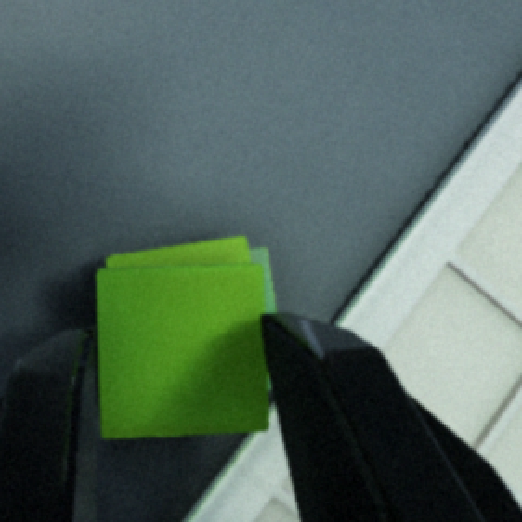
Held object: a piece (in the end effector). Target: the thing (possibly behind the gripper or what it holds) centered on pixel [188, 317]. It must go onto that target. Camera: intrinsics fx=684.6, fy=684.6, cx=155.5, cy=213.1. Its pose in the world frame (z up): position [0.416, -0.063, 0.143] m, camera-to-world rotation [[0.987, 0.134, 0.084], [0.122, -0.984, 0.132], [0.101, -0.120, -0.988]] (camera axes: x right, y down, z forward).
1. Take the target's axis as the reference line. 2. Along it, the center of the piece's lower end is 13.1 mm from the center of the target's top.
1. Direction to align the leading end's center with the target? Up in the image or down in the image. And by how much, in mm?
4.3 mm up
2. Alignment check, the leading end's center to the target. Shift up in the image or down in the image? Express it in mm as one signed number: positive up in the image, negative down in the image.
4.3
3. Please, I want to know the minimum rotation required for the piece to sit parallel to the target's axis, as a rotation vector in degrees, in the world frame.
[-6, 3, 0]
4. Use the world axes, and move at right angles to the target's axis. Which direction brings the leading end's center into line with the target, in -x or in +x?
+x
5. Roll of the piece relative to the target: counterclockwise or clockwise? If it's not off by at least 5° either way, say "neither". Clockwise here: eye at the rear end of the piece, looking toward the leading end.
Clockwise
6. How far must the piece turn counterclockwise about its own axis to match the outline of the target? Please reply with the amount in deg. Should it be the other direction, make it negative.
7
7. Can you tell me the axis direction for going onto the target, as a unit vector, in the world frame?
[0.00, 0.00, -1.00]
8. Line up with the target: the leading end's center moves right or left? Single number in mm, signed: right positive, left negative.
3.1
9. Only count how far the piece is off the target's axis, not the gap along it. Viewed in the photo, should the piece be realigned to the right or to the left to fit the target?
Right
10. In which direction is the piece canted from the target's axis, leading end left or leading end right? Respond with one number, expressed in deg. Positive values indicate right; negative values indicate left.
3
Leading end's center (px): [181, 347]
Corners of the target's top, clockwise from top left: [104, 256], [246, 234], [272, 379], [127, 405]
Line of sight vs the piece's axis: 10°
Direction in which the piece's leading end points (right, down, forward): [-0.04, 0.03, 1.00]
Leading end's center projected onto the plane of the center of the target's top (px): [171, 341]
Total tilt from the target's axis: 6°
